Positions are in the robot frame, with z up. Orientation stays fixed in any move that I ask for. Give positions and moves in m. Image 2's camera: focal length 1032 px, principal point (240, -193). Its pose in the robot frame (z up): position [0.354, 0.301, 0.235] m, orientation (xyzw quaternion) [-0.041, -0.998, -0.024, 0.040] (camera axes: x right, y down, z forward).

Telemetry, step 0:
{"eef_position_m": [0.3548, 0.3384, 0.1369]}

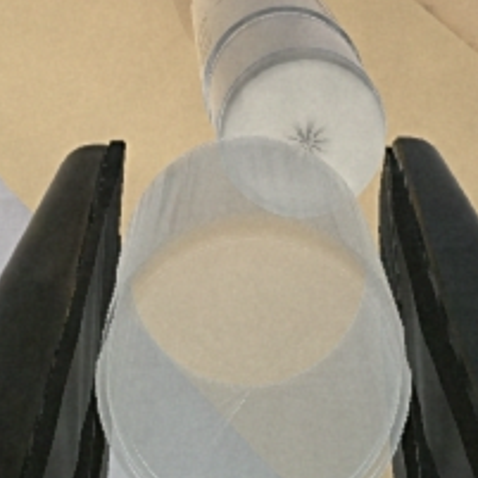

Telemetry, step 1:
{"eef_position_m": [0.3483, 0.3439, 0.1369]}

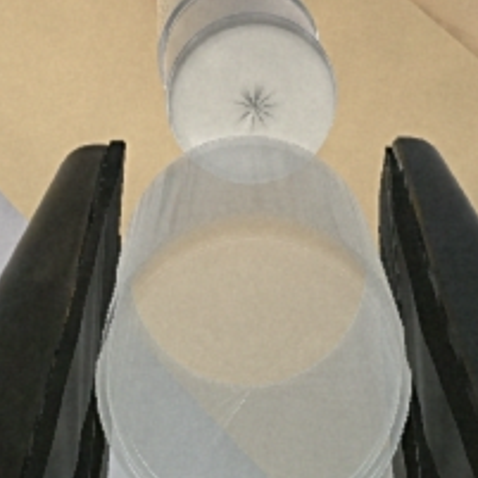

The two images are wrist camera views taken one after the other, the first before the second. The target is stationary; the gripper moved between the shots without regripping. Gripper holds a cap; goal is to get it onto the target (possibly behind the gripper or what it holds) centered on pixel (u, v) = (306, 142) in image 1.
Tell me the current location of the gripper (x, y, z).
[0.3483, 0.3439, 0.1369]
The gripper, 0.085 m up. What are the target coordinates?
[0.3483, 0.3439, 0.2219]
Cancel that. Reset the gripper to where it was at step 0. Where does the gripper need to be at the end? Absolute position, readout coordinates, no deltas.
[0.3548, 0.3384, 0.1369]
